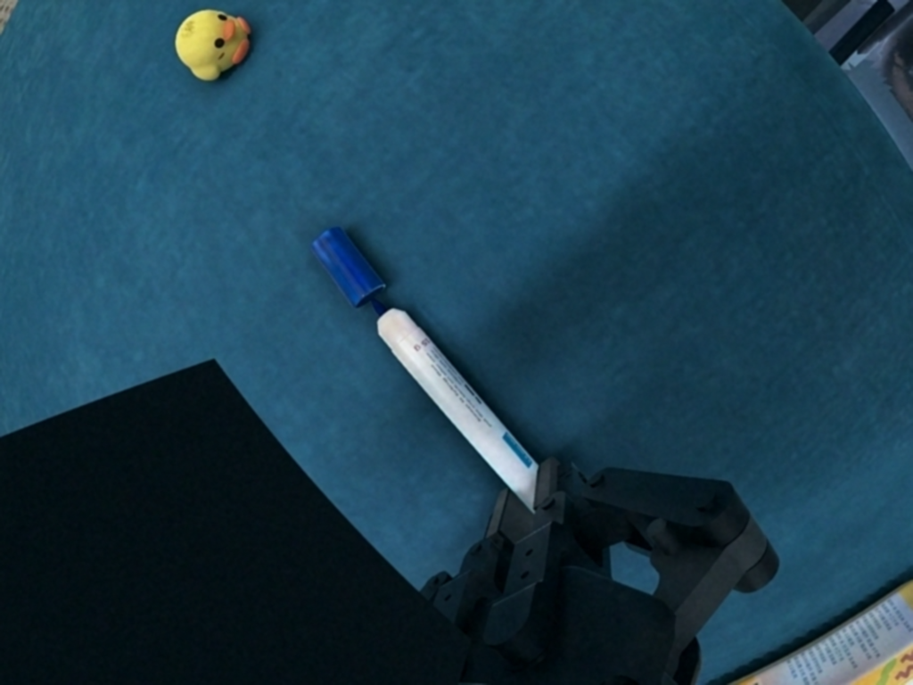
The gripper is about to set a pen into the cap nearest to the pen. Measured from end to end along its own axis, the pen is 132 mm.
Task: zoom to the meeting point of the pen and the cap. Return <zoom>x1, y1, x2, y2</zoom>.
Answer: <zoom>320, 270, 430, 380</zoom>
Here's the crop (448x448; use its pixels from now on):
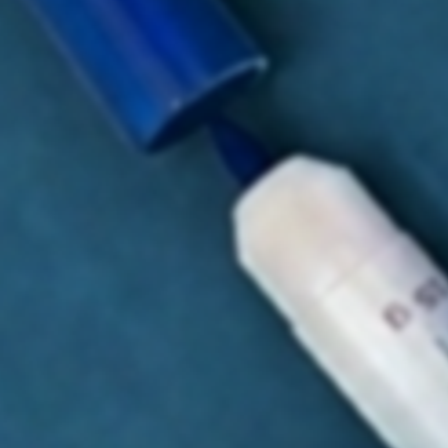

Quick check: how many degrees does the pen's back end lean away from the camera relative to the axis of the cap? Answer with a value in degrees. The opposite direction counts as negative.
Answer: -1

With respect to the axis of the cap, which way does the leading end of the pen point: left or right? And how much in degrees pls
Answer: 3 deg left

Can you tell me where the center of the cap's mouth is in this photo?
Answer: (202, 109)

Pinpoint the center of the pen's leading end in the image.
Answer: (213, 120)

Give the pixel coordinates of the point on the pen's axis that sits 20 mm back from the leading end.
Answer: (348, 280)

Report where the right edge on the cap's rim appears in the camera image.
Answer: (261, 65)

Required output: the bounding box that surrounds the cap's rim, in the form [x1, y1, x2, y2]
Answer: [144, 63, 260, 155]

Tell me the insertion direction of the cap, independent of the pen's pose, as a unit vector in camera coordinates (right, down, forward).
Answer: [-0.61, -0.79, 0.00]

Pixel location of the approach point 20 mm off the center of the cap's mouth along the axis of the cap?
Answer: (330, 278)

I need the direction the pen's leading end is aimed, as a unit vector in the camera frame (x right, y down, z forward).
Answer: [-0.65, -0.76, 0.02]

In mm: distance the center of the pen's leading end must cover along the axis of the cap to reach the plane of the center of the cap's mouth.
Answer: 1.1 mm

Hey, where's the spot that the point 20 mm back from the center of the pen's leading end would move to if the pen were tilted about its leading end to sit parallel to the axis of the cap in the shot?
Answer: (340, 287)

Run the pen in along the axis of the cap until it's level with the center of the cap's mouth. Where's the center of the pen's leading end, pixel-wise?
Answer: (207, 111)

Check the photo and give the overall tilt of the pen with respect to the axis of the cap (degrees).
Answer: 3
